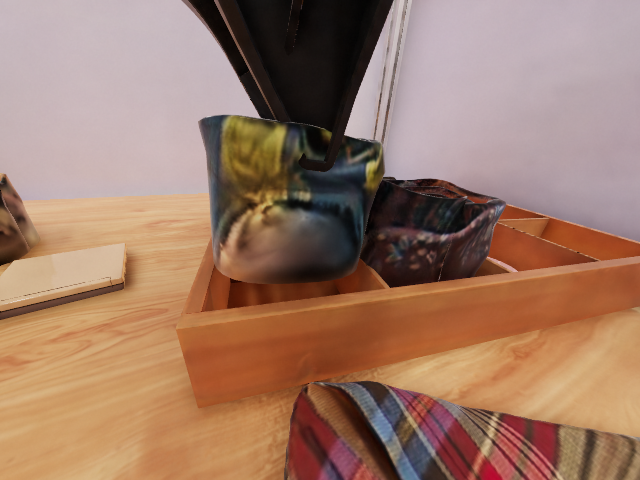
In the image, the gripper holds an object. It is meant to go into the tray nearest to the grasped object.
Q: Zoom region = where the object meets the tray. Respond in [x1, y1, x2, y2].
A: [120, 60, 490, 430]
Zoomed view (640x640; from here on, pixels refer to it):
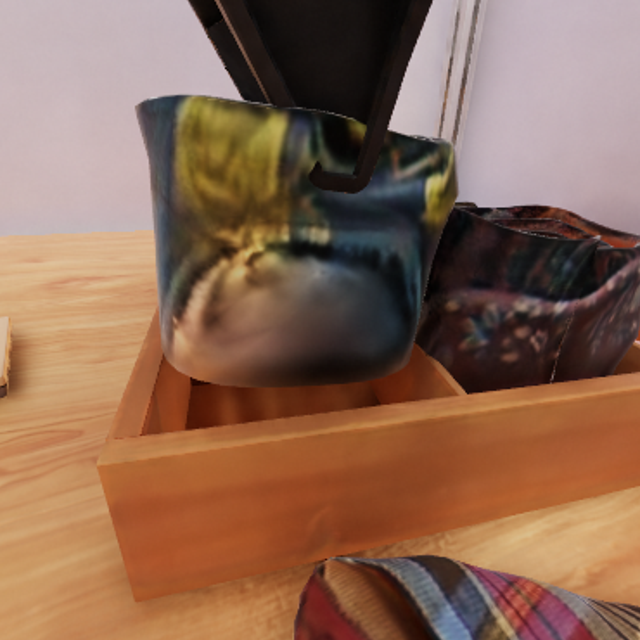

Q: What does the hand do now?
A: Tilt the object's top 4° left, pivoting on its leading end. Move the object 2.0 mm right and 5.6 mm closer to the camera. Then slide it straight in.
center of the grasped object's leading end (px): x=289, y=319
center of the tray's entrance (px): x=294, y=338
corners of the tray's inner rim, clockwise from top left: x=179, y=297, x=370, y=289, x=462, y=397, x=139, y=439
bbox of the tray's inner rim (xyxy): [139, 289, 462, 439]
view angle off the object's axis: 64°
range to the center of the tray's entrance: 13.4 cm
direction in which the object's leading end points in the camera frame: [-0.13, 0.91, 0.41]
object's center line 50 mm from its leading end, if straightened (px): x=289, y=167
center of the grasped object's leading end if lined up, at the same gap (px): x=294, y=326
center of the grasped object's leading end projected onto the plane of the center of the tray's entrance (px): x=289, y=330
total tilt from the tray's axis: 4°
